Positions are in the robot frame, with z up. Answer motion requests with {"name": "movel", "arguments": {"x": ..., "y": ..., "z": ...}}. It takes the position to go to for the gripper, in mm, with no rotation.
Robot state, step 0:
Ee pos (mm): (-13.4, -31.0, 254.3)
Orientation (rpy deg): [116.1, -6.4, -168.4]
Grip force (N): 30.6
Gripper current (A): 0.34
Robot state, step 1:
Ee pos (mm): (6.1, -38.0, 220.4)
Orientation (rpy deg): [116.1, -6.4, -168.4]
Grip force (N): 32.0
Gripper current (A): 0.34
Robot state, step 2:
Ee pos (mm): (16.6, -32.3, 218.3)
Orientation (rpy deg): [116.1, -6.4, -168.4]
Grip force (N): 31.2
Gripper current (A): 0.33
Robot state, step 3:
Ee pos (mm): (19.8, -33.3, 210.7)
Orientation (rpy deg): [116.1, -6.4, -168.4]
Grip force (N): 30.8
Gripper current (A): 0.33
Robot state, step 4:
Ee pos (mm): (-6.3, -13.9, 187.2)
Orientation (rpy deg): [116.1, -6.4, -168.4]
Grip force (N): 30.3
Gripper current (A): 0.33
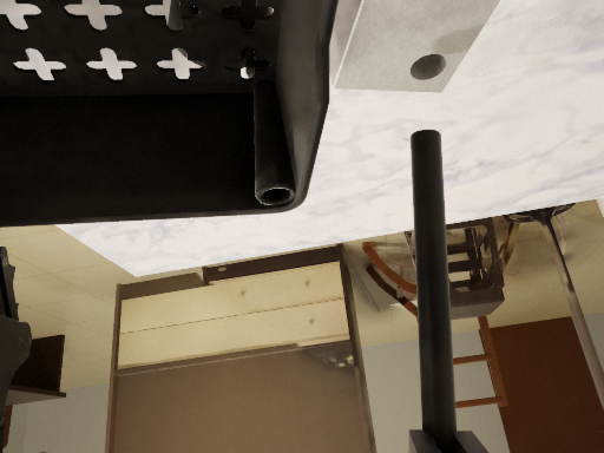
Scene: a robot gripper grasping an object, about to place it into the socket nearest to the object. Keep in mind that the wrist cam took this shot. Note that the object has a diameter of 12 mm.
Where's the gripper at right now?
(-6.3, -13.9, 187.2)
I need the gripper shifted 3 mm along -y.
{"name": "movel", "arguments": {"x": -6.3, "y": -16.9, "z": 187.2}}
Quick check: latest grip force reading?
30.3 N
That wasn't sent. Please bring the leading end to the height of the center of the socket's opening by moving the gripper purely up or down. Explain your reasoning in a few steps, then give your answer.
Now at (-6.3, -13.9, 187.2)
Move by (0.0, 0.0, -35.5)
x: -6.3 + 0.0 = -6.3
y: -13.9 + 0.0 = -13.9
z: 187.2 - 35.5 = 151.7
Final answer: {"name": "movel", "arguments": {"x": -6.3, "y": -13.9, "z": 151.7}}
